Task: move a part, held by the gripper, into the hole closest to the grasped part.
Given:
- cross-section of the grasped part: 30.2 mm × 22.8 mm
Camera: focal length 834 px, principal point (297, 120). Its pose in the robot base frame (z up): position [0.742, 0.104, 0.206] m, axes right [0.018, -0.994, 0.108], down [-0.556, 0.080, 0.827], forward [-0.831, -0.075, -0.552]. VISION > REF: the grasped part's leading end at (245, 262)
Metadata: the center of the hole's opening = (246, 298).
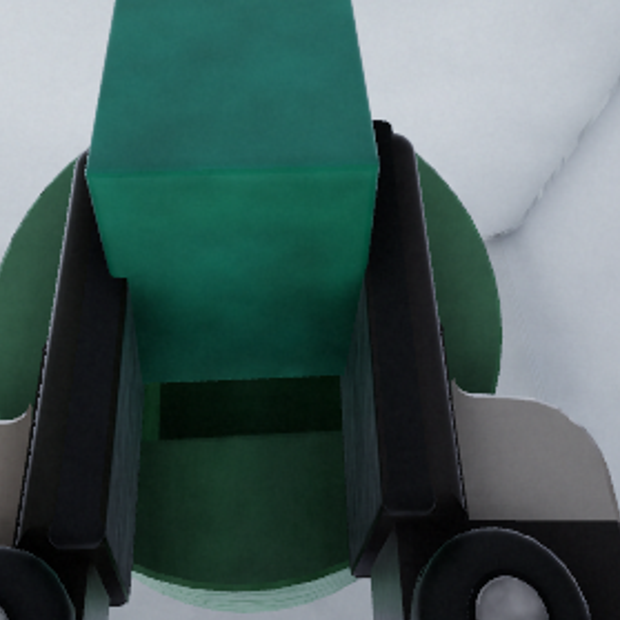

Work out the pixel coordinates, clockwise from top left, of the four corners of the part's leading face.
(155, 169), (331, 163), (355, 377), (135, 386)
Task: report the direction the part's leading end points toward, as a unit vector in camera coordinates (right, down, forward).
[-0.01, 0.72, 0.70]
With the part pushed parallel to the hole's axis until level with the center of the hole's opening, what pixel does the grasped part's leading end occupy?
(247, 292)
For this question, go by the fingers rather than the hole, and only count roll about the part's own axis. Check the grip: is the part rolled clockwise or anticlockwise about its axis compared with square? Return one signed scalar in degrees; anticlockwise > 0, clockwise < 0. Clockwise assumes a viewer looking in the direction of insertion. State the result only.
+1
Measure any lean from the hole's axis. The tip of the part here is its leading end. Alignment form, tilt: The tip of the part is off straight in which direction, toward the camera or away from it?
The tip is off straight by 12° toward the camera.
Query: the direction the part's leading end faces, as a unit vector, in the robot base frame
[-0.98, 0.02, 0.21]
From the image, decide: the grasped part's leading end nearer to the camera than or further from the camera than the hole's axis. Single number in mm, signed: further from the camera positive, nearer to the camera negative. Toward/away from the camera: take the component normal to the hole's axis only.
+1
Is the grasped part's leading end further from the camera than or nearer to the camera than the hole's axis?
Further
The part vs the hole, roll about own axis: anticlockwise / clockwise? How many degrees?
0°
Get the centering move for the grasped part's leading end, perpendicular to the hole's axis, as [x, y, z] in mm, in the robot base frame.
[0.0, 0.2, 0.8]
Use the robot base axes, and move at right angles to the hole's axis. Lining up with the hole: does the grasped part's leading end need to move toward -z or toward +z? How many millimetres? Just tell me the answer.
+z, 1 mm
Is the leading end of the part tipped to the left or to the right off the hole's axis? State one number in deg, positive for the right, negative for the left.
-1
